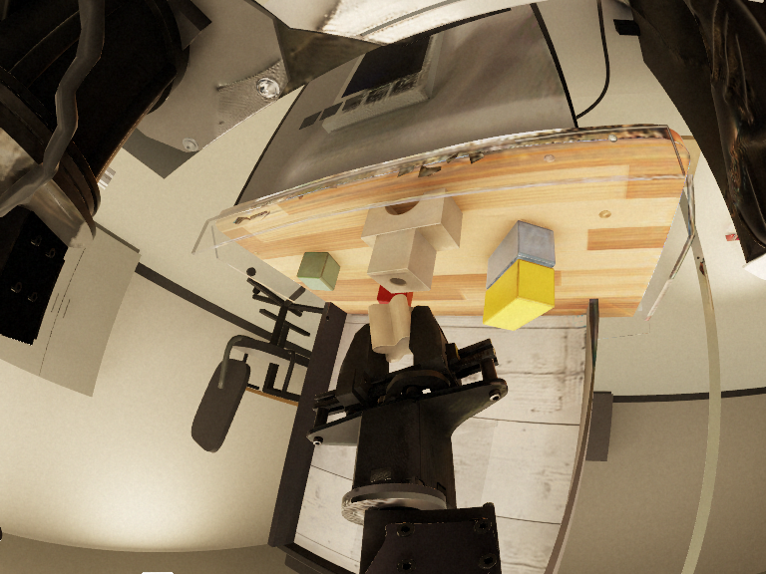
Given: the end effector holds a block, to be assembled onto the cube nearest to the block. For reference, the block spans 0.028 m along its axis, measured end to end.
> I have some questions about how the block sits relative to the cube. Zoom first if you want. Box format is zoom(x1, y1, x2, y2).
zoom(330, 250, 470, 390)
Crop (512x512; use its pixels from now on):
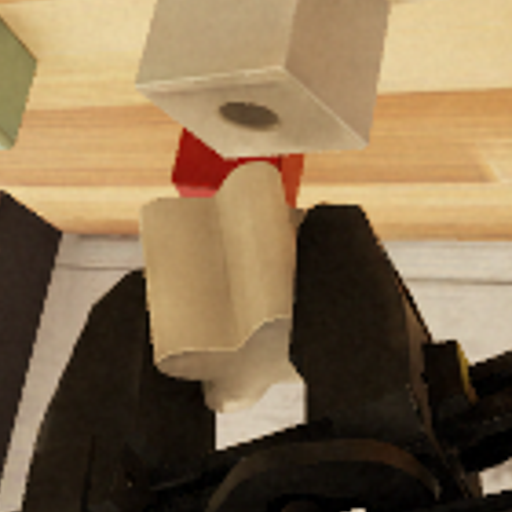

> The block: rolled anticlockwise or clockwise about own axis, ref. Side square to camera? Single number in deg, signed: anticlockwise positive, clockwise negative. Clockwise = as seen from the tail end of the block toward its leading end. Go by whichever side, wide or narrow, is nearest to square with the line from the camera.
21

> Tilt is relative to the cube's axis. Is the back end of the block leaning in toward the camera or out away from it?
toward

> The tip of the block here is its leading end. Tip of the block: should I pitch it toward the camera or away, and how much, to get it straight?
Toward, 17°

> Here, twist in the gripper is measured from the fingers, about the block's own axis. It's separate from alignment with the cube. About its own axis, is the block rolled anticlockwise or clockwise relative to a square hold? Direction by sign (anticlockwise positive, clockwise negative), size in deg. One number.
0

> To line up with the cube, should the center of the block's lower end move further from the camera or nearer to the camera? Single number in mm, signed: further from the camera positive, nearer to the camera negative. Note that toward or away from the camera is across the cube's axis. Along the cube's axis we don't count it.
0.0

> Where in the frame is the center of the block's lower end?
(231, 217)

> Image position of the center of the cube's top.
(251, 119)

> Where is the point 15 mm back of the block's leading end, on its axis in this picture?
(244, 295)

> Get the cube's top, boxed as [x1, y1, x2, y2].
[128, 69, 371, 160]

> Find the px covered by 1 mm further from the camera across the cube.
2.4

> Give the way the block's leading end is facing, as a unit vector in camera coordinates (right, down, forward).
[-0.12, -0.78, 0.62]

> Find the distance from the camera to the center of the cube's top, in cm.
20.4 cm

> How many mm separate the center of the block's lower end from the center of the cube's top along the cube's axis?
17.7 mm

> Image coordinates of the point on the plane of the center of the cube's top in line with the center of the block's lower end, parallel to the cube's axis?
(251, 119)

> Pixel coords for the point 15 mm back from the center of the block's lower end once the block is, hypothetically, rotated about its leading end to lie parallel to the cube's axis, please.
(212, 304)
